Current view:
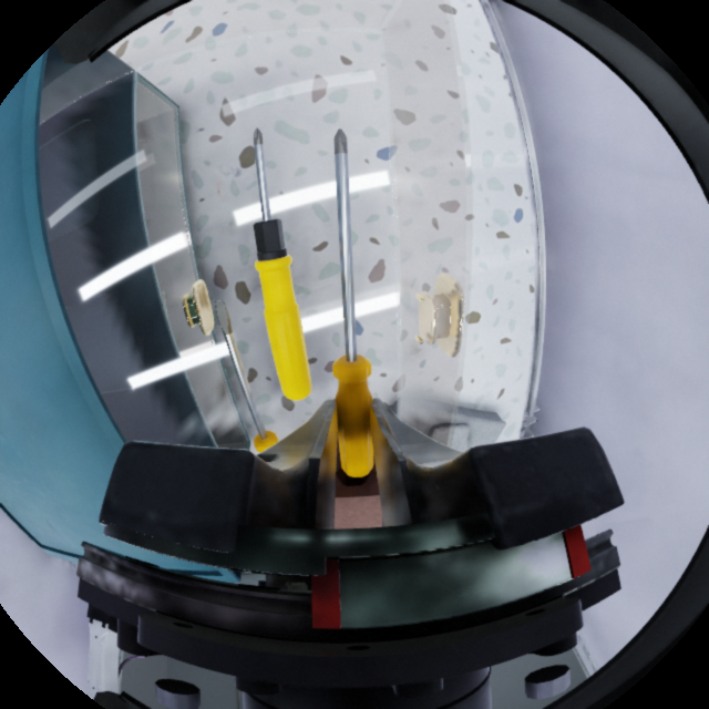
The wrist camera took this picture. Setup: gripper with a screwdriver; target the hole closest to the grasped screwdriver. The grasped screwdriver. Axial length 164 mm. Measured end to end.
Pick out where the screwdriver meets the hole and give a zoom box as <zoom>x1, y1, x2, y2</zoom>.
<zoom>280, 350, 430, 500</zoom>
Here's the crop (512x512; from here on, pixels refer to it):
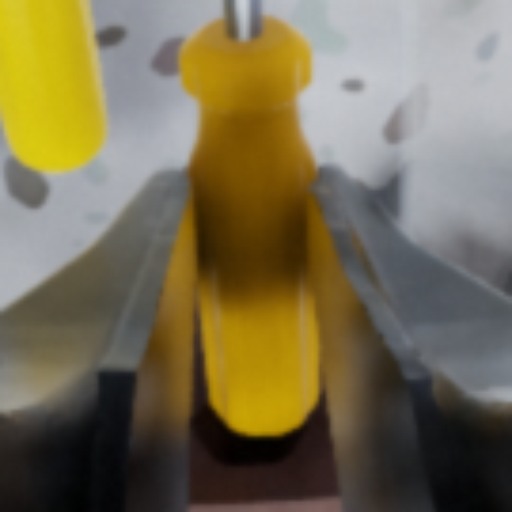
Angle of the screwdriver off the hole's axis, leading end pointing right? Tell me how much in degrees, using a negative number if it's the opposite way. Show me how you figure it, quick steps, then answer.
Leading end at (264, 403)
50 mm back along its center line: (250, 151)
If it were straight, that would be at (250, 161)
The difference has a component of 1.7 px right
At about 7.39 px/mm, that's 1.7 / 7.39 = 0.2 mm
Its tail end leans asin(0.2 / 50) = 0° that way
Final answer: 0
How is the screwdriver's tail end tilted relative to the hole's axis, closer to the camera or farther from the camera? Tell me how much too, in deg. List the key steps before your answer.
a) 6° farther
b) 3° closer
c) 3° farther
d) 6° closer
Leading end at (264, 403)
50 mm back along its center line: (250, 151)
If it were straight, that would be at (250, 161)
The difference has a component of 10.4 px farther from the camera
At about 4.31 px/mm, that's 10.4 / 4.31 = 2.4 mm
Its tail end leans asin(2.4 / 50) = 3° that way, so its leading end points closer to the camera
Final answer: c
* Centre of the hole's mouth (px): (250, 423)
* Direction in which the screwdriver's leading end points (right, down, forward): [0.04, 0.90, 0.42]
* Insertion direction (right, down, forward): [0.05, 0.88, 0.47]
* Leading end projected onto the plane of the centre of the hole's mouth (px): (265, 411)
